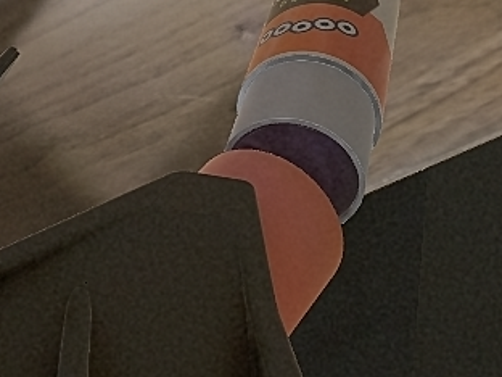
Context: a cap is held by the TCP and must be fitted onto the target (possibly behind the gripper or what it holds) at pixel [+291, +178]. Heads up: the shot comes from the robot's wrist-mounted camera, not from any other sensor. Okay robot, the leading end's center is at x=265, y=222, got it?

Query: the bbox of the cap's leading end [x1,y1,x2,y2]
[194, 148, 343, 291]
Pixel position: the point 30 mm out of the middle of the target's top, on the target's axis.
x=258, y=305
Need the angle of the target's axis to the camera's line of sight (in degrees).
38.9
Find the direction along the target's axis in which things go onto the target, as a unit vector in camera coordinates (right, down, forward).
[0.29, -0.51, 0.81]
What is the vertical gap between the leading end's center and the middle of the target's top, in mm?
9
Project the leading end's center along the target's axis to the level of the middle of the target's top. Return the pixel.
x=275, y=187
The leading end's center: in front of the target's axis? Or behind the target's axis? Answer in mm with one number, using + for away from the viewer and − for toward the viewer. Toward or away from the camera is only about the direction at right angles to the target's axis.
3
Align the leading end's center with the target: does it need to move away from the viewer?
No
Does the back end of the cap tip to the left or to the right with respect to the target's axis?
Left
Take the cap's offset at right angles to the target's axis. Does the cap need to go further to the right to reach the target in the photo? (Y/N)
Y
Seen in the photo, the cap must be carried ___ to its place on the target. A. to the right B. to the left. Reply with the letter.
A
